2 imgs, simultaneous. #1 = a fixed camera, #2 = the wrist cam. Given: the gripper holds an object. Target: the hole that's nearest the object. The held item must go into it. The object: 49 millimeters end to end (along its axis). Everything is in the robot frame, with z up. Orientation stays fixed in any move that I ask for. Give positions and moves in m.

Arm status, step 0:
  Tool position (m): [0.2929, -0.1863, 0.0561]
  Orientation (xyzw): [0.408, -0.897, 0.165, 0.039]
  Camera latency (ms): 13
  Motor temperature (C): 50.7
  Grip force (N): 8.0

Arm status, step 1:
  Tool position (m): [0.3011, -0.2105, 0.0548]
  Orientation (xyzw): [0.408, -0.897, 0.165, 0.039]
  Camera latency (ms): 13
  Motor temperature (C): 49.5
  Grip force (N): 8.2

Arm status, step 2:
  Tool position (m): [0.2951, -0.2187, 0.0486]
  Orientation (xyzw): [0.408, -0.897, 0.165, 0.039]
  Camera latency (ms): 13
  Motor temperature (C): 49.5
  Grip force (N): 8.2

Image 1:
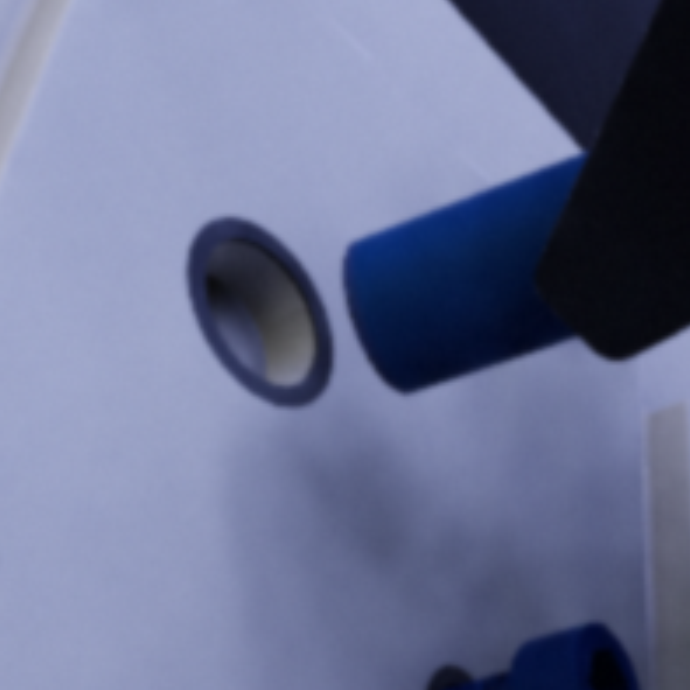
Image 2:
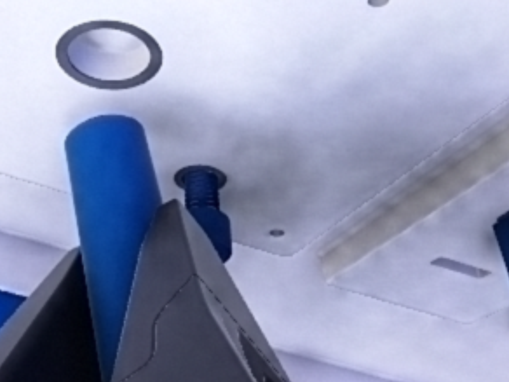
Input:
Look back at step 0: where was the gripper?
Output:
[0.2929, -0.1863, 0.0561]
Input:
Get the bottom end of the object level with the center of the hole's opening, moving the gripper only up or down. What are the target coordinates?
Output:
[0.2951, -0.2187, 0.0340]
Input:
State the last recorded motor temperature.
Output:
49.5 C
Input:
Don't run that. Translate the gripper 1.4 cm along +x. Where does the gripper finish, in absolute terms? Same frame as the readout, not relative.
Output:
[0.3091, -0.2187, 0.0486]
